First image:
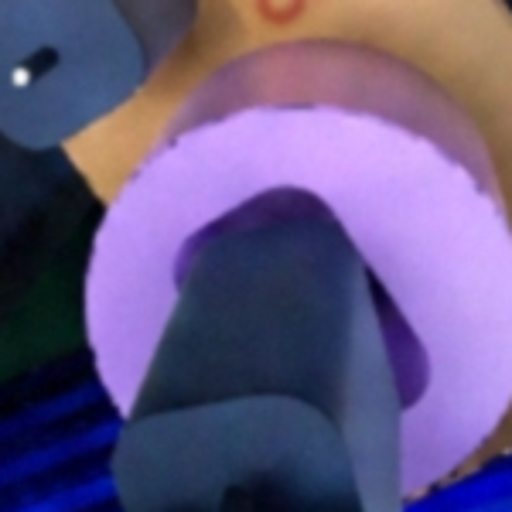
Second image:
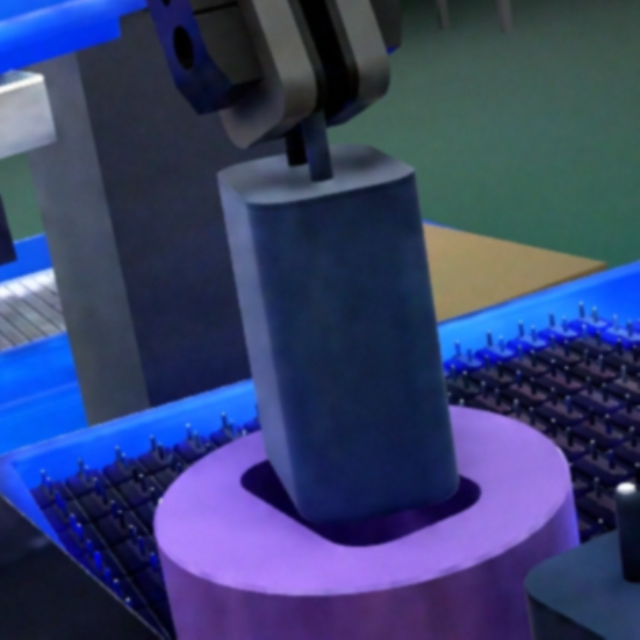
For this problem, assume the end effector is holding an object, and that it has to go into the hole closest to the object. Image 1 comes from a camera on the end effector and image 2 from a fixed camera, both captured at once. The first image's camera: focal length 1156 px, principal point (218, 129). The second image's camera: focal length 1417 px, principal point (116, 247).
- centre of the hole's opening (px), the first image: (301, 321)
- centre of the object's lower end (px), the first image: (296, 341)
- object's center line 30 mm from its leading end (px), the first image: (275, 462)
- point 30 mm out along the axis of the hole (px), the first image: (283, 431)
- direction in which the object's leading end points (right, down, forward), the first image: [0.15, -0.30, 0.94]
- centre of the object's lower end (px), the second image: (358, 472)
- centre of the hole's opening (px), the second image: (355, 484)
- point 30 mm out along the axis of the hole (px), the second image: (322, 299)
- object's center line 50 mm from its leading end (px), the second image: (307, 155)
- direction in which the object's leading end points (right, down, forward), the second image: [0.18, 0.96, 0.22]
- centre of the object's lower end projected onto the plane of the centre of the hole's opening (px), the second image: (358, 476)
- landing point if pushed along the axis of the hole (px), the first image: (297, 338)
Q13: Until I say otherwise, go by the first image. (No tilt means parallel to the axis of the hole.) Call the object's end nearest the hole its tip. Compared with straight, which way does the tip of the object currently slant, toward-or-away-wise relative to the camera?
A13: Toward the camera
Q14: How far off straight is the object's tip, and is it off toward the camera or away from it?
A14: 2°, toward the camera
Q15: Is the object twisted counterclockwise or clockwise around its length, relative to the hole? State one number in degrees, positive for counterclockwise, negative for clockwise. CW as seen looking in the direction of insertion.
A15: -19
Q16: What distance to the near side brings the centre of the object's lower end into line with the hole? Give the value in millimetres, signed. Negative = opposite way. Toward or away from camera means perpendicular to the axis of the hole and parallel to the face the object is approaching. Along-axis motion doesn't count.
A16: 3
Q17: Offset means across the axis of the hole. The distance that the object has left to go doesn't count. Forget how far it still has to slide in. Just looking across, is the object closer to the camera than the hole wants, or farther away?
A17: farther away
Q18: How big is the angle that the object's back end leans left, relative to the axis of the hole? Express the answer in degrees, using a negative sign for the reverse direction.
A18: 0
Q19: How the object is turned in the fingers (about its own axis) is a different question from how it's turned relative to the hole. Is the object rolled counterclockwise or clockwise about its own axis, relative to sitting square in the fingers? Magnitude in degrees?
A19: clockwise, 16 degrees
